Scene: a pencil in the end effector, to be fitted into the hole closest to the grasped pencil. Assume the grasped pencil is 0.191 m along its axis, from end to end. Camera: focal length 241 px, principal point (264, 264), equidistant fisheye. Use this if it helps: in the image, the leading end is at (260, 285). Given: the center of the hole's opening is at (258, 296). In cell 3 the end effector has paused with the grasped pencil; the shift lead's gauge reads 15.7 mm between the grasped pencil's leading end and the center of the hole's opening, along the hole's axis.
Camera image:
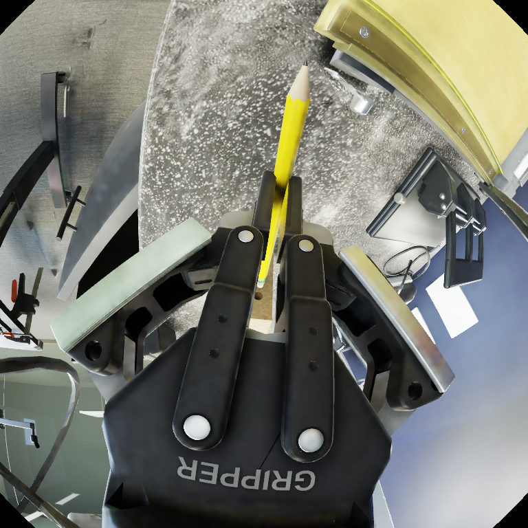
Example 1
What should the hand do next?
Tilt the pencil's rear end 11 degrees away from the camera, pivoting on its leading end. Move the pencil 3.1 mm toward the camera. Then guide it straight in.
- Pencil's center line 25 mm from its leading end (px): (262, 274)
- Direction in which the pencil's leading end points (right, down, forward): [-0.09, 0.43, 0.90]
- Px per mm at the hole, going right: 1.0
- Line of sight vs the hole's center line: 30 degrees
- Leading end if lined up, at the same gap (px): (259, 287)
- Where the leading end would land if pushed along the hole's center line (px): (258, 293)
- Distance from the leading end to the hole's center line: 3.1 mm
